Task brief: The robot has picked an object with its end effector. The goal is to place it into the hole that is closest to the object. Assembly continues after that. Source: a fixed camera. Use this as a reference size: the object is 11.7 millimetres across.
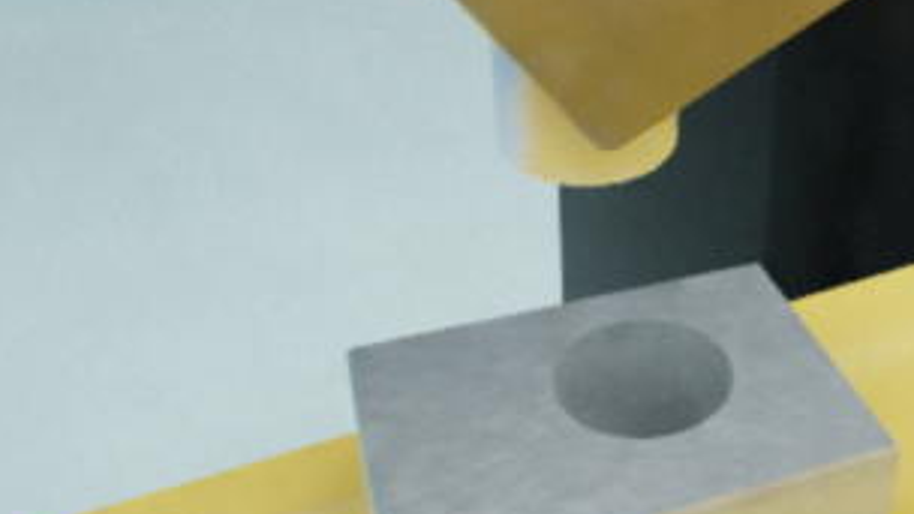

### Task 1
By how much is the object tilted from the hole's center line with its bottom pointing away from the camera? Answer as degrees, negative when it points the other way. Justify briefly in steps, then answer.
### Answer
If it were straight, the object would be seen about 62° from end-on
It's seen about 61° from end-on
Its top leans 62 - 61 = 1° closer to the camera, so its bottom points farther from the camera
Final answer: 1
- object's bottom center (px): (587, 141)
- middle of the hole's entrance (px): (643, 375)
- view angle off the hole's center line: 50°
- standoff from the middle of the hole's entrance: 20.5 mm
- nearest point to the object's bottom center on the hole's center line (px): (646, 136)
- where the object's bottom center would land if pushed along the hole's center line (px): (591, 383)
